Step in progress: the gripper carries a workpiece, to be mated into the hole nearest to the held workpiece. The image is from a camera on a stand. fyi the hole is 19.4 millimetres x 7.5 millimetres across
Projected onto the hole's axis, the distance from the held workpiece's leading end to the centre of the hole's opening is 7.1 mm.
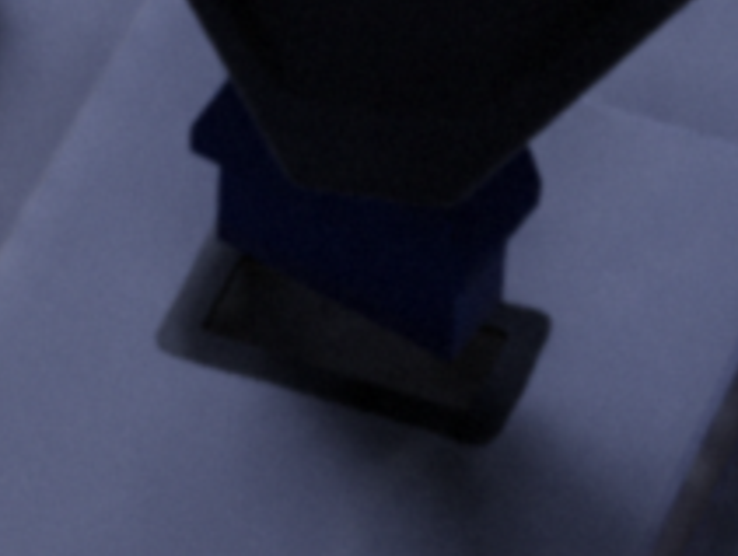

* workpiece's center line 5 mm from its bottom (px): [361, 221]
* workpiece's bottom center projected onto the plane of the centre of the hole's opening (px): [361, 336]
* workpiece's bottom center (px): [358, 268]
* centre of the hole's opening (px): [354, 330]
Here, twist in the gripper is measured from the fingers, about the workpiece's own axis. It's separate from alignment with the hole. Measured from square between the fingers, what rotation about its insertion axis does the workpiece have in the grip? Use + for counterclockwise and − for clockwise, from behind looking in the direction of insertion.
-10°
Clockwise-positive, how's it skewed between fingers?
+10°
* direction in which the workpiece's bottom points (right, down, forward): [-0.08, 0.64, 0.77]
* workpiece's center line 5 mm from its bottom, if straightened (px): [356, 220]
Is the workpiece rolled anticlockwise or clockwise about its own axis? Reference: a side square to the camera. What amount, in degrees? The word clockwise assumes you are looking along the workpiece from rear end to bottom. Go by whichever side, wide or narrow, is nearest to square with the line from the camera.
clockwise, 30°
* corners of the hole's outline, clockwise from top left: [243, 248], [511, 331], [468, 414], [198, 329]
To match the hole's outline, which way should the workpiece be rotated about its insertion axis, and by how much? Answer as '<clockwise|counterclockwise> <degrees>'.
counterclockwise 10
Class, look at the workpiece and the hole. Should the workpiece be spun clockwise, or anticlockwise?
anticlockwise
